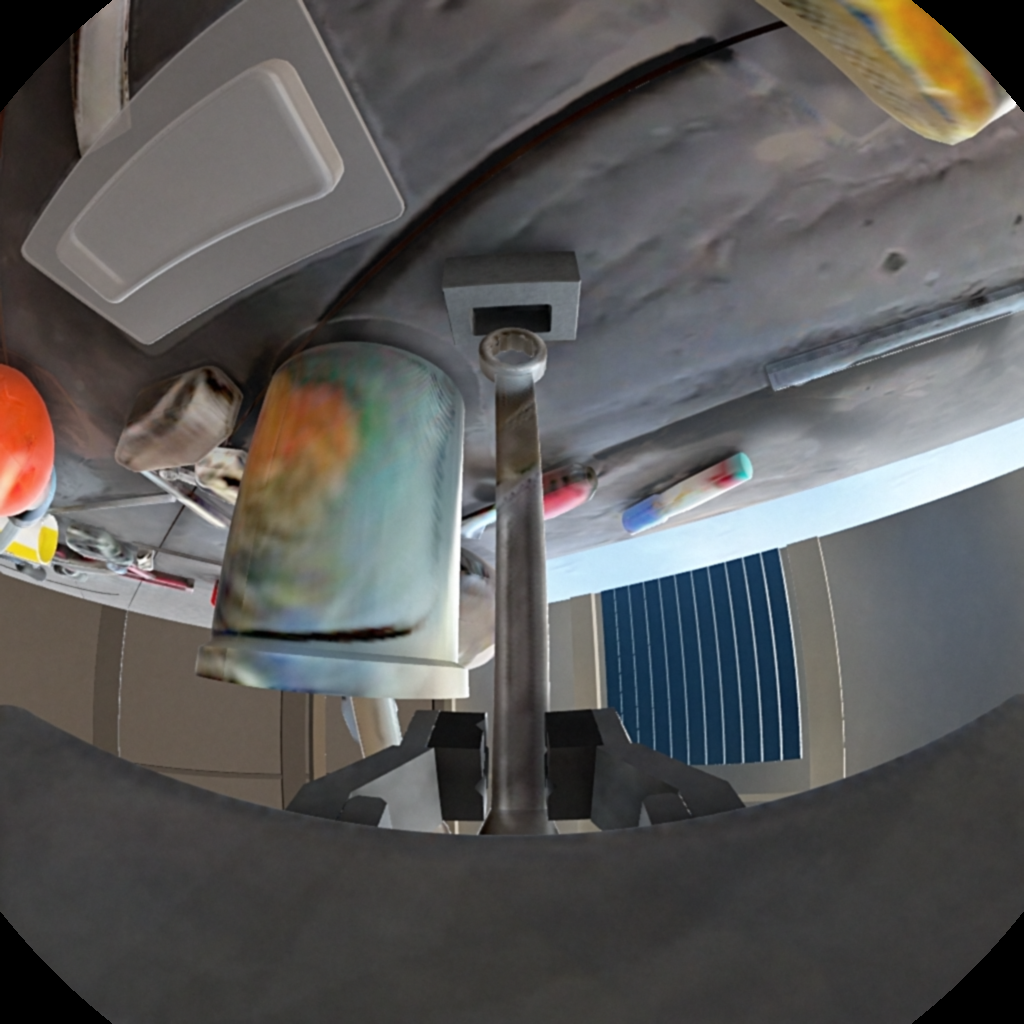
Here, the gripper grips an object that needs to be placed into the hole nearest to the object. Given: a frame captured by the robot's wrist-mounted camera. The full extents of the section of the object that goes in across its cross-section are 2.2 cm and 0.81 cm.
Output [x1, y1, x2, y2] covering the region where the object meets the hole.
[320, 220, 660, 560]
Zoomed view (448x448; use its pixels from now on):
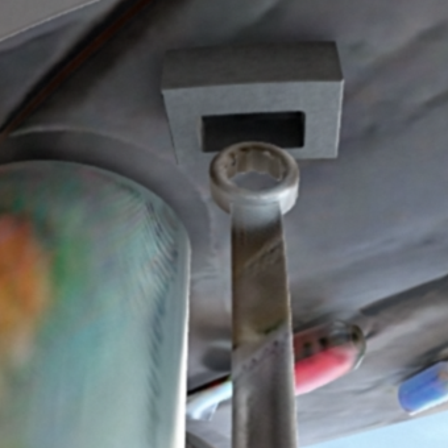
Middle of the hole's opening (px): [251, 131]
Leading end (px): [252, 152]
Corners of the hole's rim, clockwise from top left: [194, 116], [305, 110], [304, 148], [200, 153]
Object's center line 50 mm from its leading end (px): [253, 306]
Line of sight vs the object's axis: 39.6°
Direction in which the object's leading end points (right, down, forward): [-0.01, -0.88, 0.47]
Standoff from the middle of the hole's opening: 1.7 mm
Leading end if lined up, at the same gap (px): [251, 136]
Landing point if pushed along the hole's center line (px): [251, 147]

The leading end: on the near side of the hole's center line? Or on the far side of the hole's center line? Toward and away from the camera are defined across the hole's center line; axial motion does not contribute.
Far side

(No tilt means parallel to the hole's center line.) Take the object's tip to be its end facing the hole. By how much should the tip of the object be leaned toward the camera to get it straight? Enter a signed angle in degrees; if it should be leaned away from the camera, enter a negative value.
5.8°

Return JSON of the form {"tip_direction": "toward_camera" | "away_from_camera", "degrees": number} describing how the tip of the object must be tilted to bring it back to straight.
{"tip_direction": "toward_camera", "degrees": 5.8}

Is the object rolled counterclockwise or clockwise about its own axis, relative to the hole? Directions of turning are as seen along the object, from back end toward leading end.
Clockwise

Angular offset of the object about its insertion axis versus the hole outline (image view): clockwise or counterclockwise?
clockwise
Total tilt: 5.9°
